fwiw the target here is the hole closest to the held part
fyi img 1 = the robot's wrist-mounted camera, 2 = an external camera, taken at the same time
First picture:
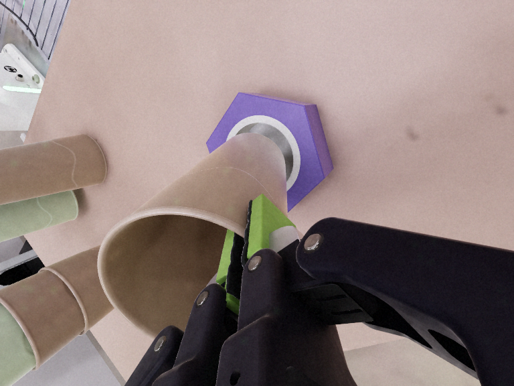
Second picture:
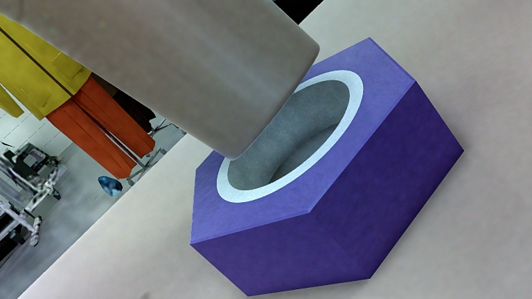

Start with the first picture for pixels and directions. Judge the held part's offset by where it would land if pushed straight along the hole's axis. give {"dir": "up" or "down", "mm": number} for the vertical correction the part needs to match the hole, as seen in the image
{"dir": "up", "mm": 3}
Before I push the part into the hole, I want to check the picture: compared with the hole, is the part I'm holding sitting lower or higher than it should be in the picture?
lower
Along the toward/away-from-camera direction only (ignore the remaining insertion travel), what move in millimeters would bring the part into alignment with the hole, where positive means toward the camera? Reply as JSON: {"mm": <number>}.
{"mm": 5}
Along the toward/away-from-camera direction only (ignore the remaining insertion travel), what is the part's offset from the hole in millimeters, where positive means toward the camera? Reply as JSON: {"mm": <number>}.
{"mm": -5}
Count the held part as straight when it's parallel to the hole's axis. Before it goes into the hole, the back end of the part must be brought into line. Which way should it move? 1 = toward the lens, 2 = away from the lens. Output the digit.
2
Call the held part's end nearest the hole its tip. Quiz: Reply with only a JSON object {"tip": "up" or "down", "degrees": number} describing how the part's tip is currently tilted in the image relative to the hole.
{"tip": "up", "degrees": 14.8}
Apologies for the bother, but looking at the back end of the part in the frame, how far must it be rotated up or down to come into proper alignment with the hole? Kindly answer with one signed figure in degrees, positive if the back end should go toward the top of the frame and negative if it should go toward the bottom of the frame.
+14.8°
